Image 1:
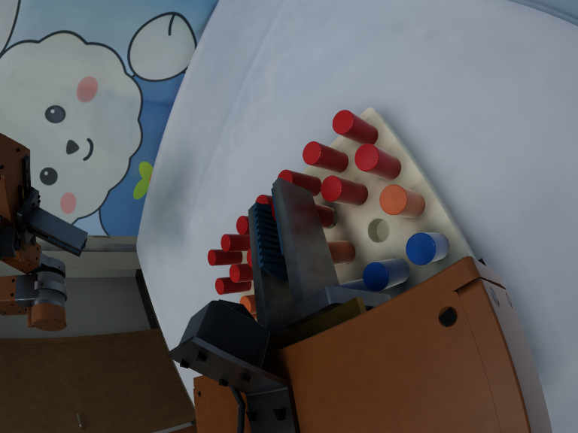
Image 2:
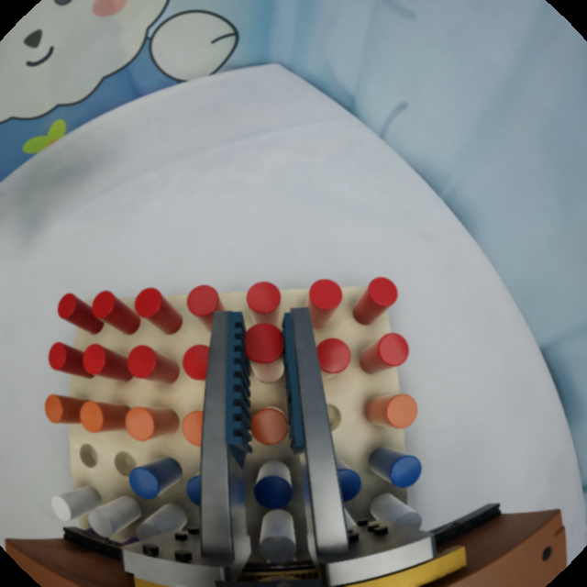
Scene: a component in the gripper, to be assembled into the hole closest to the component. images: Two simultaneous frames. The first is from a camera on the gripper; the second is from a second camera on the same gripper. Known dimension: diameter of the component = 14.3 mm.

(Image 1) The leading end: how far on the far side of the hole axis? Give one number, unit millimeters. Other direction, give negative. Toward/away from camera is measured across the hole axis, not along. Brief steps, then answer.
Leading end at (325, 217), hole at (329, 217)
Gap along the axis ≈ 3.7 mm
Pushed straight in, it lands at (329, 217)
Its miss has a component of 0.2 px towards the camera
Scale that way ≈ 1.21 px/mm
Offset = 0.2 / 1.21 = 0.2 mm
So: -0.2
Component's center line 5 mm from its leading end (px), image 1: (320, 216)
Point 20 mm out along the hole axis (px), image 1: (309, 216)
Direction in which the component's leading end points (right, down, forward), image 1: [0.73, 0.12, 0.67]
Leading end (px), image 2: (268, 368)
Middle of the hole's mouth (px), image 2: (268, 369)
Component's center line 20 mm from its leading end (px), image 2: (266, 357)
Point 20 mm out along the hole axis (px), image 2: (266, 363)
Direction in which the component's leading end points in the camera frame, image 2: [-0.05, 0.47, 0.88]
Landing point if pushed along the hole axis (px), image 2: (269, 369)
